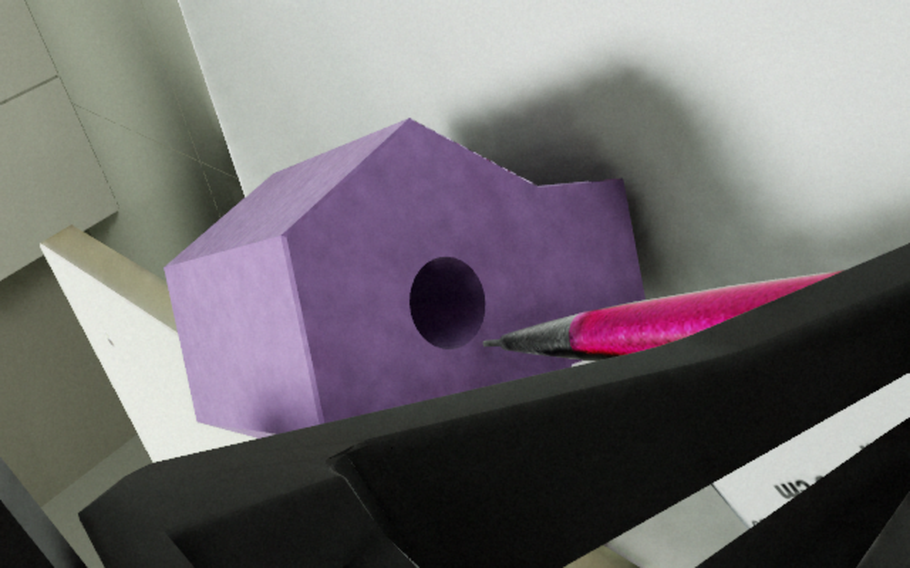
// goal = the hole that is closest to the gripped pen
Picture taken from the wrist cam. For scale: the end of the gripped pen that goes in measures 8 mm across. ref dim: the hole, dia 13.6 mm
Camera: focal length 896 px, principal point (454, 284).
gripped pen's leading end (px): (485, 343)
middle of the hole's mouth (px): (448, 302)
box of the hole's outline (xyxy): [409, 256, 485, 349]
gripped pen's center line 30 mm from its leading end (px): (640, 332)
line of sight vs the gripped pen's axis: 39 deg
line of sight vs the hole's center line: 36 deg
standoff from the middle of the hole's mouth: 0.8 mm
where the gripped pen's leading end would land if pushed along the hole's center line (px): (481, 343)
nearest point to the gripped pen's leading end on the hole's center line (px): (451, 302)
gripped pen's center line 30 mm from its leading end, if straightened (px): (636, 339)
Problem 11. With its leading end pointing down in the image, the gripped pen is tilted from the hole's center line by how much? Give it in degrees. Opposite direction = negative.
1
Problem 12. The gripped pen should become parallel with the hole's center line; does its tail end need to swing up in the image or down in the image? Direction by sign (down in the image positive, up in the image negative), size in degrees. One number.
1
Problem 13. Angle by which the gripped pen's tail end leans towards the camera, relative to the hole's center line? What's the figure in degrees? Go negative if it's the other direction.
-1
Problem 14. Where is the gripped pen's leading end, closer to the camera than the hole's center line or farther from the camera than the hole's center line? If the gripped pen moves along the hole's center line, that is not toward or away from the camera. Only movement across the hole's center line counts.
farther
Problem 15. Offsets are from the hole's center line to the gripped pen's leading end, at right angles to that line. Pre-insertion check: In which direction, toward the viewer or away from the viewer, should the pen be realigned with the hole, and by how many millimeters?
Toward the viewer, 5.6 mm
